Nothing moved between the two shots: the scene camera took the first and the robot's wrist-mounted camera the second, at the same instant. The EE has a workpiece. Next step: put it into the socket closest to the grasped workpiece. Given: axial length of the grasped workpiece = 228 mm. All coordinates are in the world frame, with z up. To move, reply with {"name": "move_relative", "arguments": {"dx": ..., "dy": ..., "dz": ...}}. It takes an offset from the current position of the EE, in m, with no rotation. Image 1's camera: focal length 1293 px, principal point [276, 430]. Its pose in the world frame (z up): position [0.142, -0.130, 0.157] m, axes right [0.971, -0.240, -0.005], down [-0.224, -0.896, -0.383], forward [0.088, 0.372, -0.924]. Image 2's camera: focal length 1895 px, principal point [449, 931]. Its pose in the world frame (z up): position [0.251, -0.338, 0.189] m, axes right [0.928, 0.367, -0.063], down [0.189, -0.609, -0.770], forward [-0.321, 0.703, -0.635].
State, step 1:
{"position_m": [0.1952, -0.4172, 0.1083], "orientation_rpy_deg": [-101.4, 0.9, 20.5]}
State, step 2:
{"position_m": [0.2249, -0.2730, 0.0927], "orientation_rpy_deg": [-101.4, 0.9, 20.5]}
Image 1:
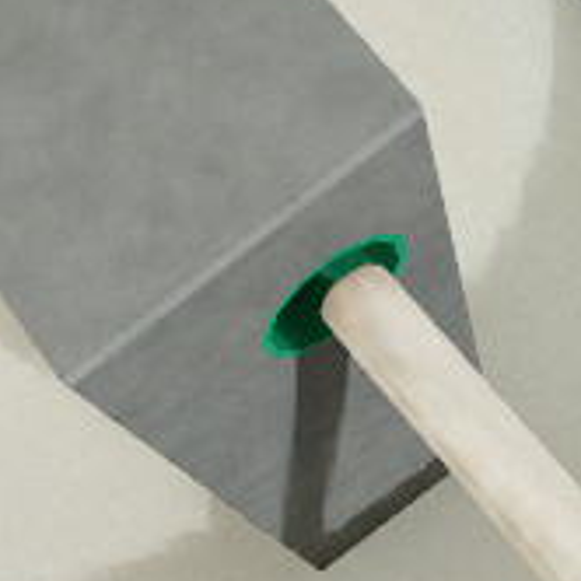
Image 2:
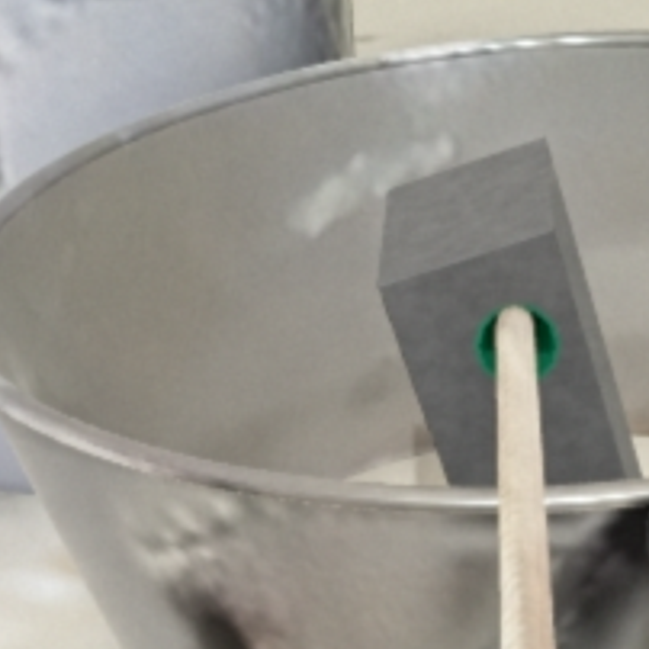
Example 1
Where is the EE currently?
[0.2249, -0.2730, 0.0927]
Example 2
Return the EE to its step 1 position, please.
{"name": "move_relative", "arguments": {"dx": -0.0297, "dy": -0.1442, "dz": 0.0156}}
